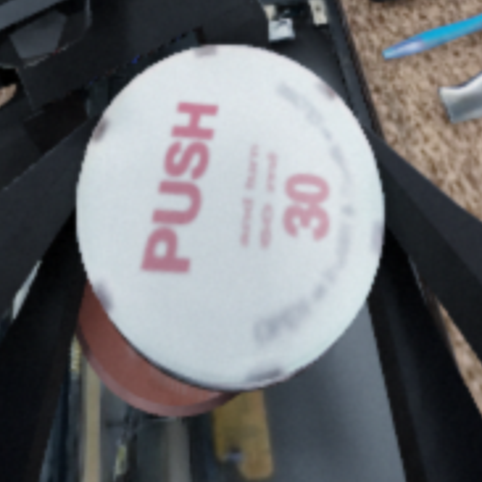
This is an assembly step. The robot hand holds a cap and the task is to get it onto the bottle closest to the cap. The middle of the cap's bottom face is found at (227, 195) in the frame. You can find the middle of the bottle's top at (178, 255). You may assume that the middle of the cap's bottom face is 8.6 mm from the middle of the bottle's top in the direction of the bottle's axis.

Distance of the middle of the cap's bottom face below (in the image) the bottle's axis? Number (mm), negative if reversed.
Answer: -10

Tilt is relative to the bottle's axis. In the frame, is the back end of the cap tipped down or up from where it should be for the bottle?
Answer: up

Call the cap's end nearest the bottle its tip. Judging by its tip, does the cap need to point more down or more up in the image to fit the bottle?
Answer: up
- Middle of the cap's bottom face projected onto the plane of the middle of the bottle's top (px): (231, 199)

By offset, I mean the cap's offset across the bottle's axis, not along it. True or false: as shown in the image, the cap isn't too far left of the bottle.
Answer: True

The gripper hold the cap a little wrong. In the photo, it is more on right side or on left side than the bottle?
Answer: Right side

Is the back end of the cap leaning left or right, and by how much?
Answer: Right, 6.2°
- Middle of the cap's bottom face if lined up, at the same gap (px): (170, 255)
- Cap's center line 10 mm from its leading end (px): (228, 181)
